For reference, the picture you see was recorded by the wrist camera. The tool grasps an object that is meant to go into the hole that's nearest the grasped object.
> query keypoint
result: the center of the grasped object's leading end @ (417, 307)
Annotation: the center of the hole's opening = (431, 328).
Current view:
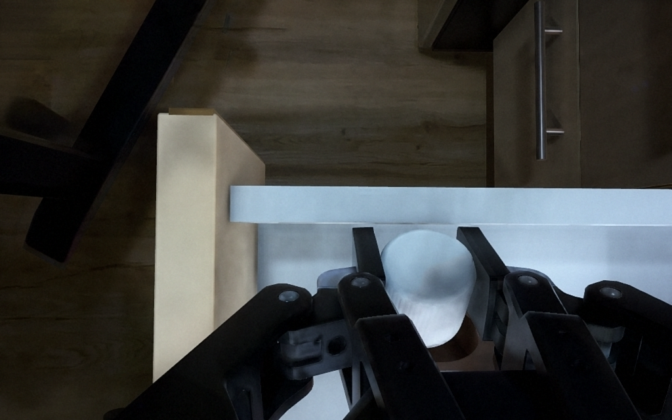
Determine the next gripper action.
Swing the object's back end 3° left and 18° farther from the camera, pivoting on its leading end. Shift the object 5.6 mm right. Then slide it straight in.
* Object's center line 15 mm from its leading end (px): (422, 278)
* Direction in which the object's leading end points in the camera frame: [0.00, 0.73, 0.68]
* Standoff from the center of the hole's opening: 8.4 mm
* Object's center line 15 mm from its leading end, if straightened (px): (420, 268)
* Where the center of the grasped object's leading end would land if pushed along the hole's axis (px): (415, 327)
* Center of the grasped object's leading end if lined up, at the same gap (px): (433, 308)
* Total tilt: 18°
